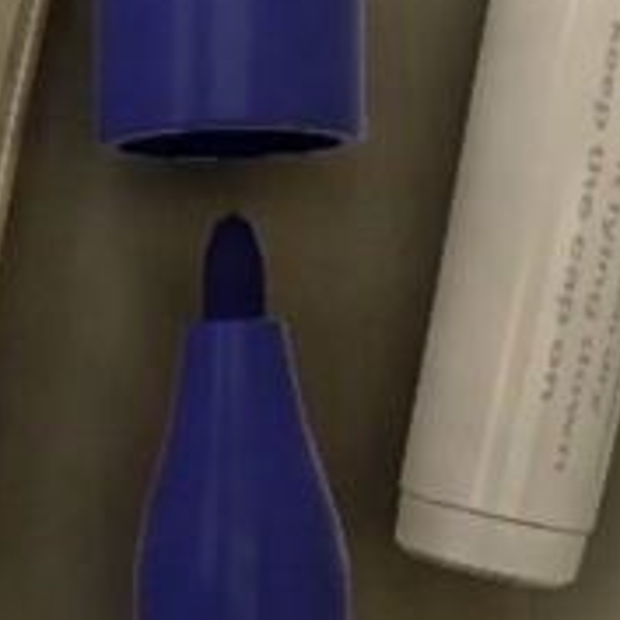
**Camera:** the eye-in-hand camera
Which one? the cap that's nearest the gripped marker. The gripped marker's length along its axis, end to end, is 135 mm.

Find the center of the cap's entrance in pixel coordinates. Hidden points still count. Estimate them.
[229, 143]

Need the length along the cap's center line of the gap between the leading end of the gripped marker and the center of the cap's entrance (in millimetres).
4.8 mm

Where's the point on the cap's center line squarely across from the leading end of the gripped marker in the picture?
[230, 212]

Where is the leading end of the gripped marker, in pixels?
[232, 210]

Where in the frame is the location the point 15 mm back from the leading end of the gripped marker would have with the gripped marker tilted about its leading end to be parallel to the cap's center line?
[236, 431]

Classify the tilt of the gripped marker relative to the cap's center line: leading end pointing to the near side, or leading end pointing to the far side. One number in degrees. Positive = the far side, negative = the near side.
2

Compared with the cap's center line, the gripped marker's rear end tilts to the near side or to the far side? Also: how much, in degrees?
near side, 2°

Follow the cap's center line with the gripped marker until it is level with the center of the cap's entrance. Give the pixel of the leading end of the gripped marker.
[231, 140]

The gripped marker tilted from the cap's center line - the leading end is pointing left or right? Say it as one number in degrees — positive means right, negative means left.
0

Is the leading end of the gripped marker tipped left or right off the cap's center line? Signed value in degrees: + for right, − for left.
0

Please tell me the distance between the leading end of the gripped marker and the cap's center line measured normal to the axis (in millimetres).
1.8 mm
